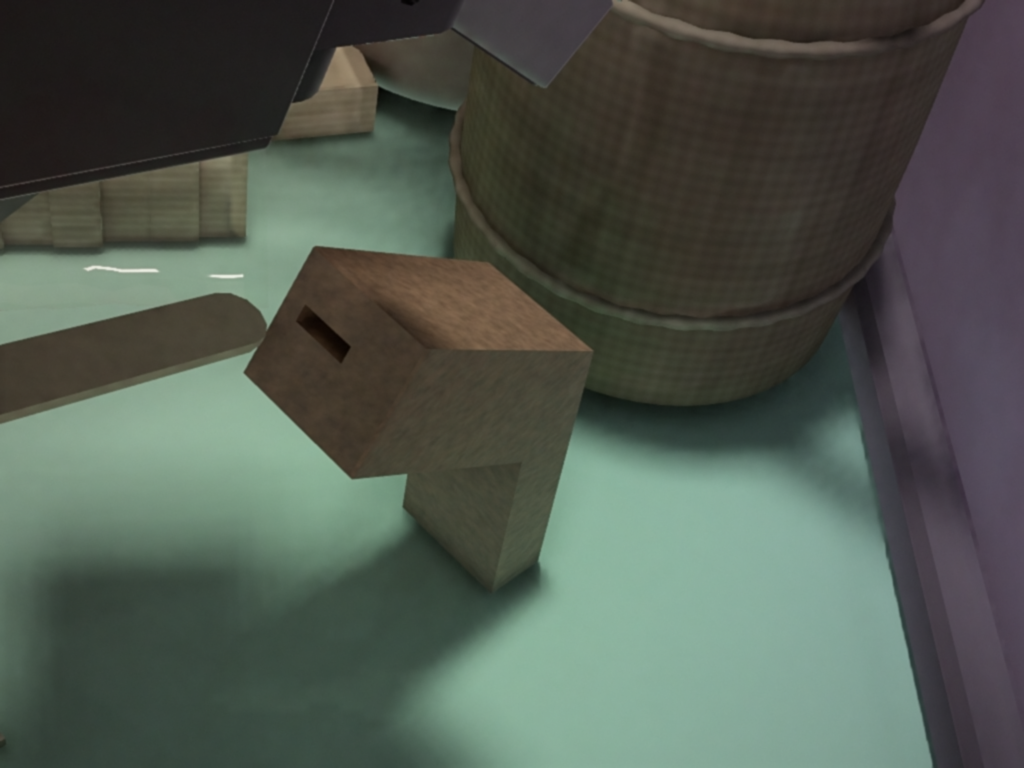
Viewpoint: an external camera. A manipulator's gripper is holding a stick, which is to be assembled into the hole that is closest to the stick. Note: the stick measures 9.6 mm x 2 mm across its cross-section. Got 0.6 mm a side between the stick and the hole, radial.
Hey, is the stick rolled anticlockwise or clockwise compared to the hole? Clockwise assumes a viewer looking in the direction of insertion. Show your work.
Across its leading end, its midline runs from (244, 299) to (271, 332)
Matched to the hole, that would run from (242, 302) to (272, 329)
So it's rolled about 11° clockwise
So: Clockwise
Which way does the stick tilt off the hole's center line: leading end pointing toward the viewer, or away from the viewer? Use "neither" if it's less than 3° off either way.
Toward
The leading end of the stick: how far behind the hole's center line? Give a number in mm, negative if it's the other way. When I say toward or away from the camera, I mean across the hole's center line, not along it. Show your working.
Leading end at (257, 315), hole at (323, 333)
Gap along the axis ≈ 13.7 mm
Pushed straight in, it lands at (319, 318)
Its miss has a component of 3.8 px away from the viewer
Scale that way ≈ 5.28 px/mm
Offset = 3.8 / 5.28 = 0.7 mm
So: 0.7
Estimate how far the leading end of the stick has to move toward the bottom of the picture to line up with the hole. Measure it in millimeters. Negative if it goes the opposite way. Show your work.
Leading end at (257, 315), hole at (323, 333)
Gap along the axis ≈ 13.7 mm
Pushed straight in, it lands at (319, 318)
Its miss has a component of 15.4 px toward the top of the picture
Scale that way ≈ 6.77 px/mm
Offset = 15.4 / 6.77 = 2.3 mm
So: 2.3
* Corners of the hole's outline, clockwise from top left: (305, 304), (351, 346), (341, 363), (295, 321)
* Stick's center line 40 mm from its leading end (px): (20, 378)
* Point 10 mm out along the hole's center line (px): (278, 332)
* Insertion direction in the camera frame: [0.53, -0.01, 0.85]
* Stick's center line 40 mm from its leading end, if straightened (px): (32, 307)
